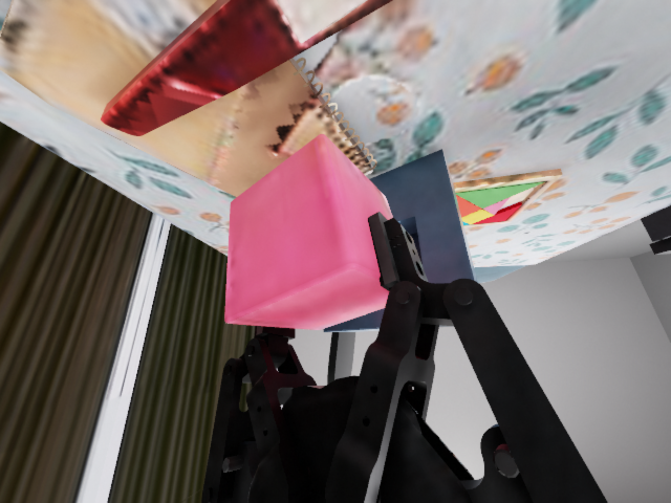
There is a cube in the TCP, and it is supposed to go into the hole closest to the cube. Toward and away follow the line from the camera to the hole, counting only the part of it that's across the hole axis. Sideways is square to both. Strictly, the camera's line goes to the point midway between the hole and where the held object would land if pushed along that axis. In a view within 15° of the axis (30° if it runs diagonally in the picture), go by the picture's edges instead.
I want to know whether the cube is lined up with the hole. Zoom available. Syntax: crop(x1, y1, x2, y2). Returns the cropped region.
crop(220, 150, 520, 450)
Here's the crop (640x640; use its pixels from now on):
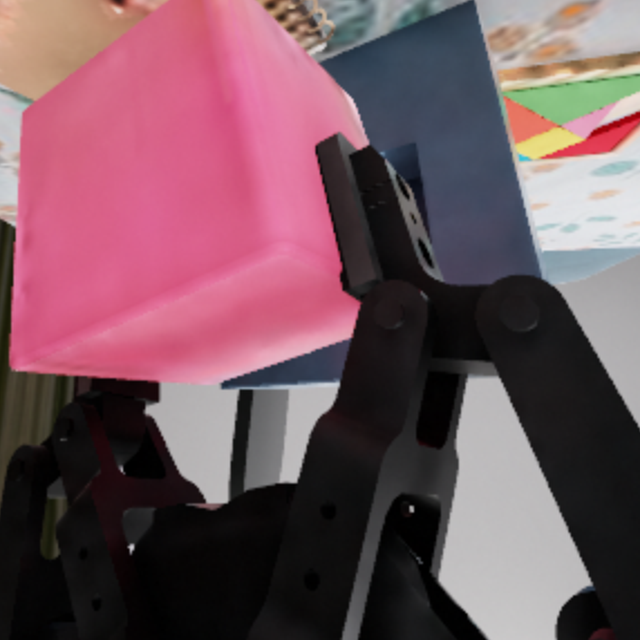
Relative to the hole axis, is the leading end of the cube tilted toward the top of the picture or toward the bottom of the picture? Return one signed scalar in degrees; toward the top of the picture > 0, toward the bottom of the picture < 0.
-2
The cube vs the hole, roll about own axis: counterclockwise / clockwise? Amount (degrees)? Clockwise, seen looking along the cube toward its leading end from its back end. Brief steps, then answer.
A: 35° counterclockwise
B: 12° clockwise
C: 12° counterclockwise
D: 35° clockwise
Across its leading end, its midline runs from x=195, y=282 to x=389, y=192
Matched to the hole, that would run from x=194, y=262 to x=394, y=216
So it's rolled about 12° counterclockwise
Answer: C
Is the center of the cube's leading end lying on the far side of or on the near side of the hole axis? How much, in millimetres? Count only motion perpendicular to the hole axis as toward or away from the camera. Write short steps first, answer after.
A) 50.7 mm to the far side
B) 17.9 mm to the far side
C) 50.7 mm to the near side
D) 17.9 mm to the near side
Leading end at x=283, y=241, hole at x=344, y=237
Gap along the axis ≈ 70.6 mm
Pushed straight in, it lands at x=364, y=280
Its miss has a component of 37.9 px to the near side
Scale that way ≈ 2.12 px/mm
Offset = 37.9 / 2.12 = 17.9 mm
Answer: D
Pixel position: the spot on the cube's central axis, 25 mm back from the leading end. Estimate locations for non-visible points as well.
x=238, y=217
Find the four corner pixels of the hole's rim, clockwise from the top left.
x=269, y=184, x=415, y=141, x=444, y=307, x=277, y=328
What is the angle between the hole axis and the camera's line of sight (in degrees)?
27
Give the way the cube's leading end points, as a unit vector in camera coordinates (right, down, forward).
[0.56, 0.31, 0.77]
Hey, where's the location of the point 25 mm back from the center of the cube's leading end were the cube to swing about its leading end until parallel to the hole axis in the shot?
x=239, y=220
